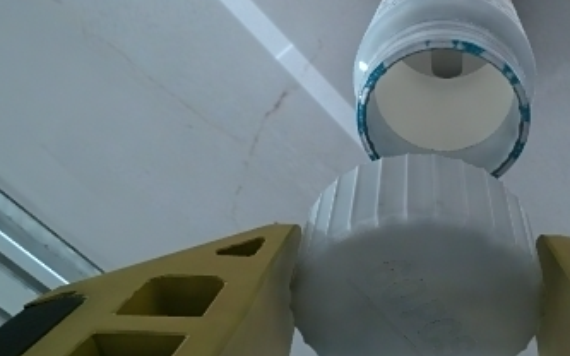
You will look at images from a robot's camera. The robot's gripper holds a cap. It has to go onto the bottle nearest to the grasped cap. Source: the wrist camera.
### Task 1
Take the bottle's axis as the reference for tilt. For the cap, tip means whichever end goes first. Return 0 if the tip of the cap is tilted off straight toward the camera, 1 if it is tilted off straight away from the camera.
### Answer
0

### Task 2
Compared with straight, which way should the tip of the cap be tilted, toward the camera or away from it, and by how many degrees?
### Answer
Away from the camera, 5°

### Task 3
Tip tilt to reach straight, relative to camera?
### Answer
5° away from the camera.

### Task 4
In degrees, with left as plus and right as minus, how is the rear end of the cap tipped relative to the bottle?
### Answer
-4°

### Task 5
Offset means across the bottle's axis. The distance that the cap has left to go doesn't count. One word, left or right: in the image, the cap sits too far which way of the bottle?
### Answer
left

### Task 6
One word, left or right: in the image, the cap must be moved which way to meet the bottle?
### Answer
right

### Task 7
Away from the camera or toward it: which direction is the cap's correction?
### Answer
Toward the camera.
